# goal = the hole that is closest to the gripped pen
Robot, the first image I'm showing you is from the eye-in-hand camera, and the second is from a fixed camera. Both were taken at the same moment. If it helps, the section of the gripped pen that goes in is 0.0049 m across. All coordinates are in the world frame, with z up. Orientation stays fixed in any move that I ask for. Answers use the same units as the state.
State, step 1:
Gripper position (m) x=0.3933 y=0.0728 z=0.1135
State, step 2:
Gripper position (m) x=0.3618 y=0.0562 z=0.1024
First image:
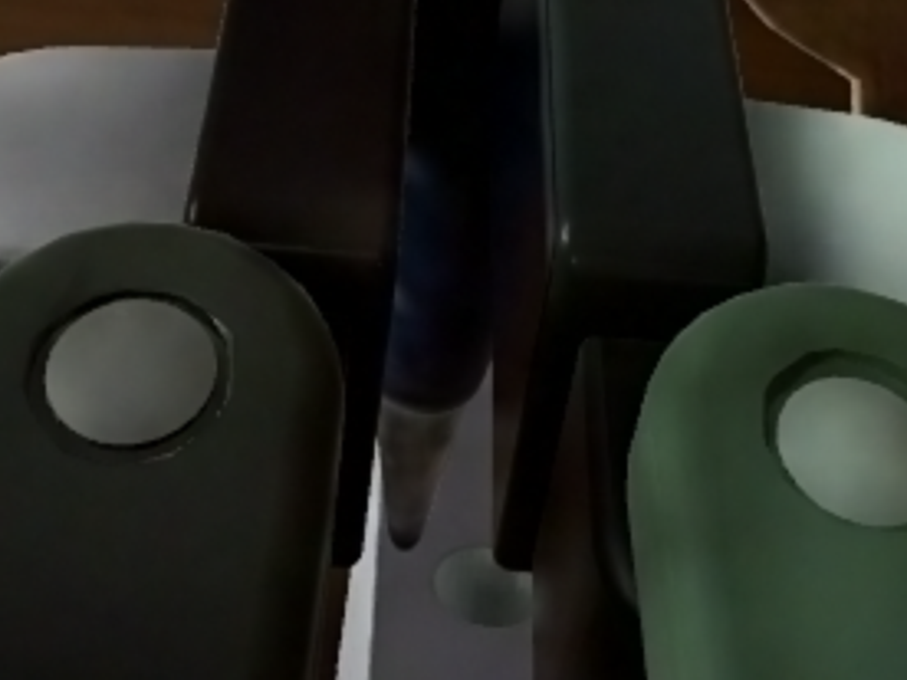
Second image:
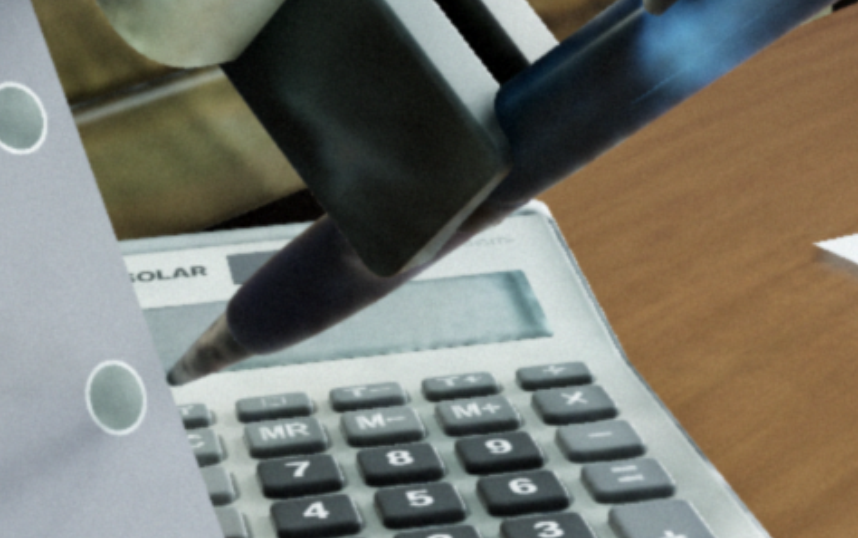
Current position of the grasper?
x=0.3618 y=0.0562 z=0.1024
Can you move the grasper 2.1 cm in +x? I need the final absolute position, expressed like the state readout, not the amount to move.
x=0.3828 y=0.0562 z=0.1024
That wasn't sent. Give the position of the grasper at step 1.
x=0.3933 y=0.0728 z=0.1135
